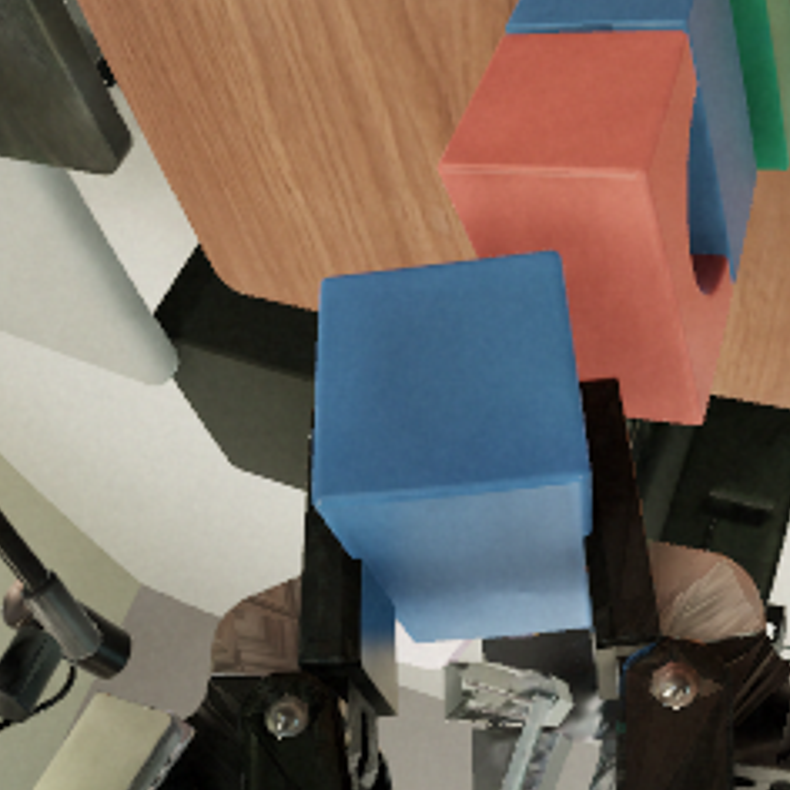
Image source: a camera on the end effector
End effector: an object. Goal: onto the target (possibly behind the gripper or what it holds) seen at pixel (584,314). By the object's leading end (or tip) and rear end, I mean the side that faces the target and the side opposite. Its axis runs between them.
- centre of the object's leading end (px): (469,384)
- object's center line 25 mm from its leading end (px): (480,550)
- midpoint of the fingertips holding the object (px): (472,429)
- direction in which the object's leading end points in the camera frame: [-0.07, -0.76, 0.65]
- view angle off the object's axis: 60.3°
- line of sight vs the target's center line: 56.9°
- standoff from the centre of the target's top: 16.0 mm
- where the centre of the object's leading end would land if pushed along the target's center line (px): (504,297)
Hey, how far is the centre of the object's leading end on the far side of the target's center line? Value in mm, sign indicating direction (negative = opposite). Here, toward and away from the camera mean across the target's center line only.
3.1
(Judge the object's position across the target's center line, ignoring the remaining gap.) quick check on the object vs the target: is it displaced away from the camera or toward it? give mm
away from the camera, 3.1 mm
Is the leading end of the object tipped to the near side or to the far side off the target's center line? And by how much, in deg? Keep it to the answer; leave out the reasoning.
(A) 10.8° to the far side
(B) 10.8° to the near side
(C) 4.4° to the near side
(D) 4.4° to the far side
D
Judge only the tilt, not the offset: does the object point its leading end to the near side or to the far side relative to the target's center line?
far side
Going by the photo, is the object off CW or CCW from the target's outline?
It's off 11.4° CW.
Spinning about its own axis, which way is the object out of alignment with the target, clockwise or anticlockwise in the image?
It's out clockwise.
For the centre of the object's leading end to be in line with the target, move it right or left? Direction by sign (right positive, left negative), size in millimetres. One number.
12.1
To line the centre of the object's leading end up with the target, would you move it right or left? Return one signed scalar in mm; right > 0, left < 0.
12.1
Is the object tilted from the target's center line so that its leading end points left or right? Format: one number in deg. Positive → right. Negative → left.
-22.6
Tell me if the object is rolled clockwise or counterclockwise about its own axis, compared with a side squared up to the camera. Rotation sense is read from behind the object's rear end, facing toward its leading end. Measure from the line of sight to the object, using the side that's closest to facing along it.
counterclockwise
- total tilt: 23.0°
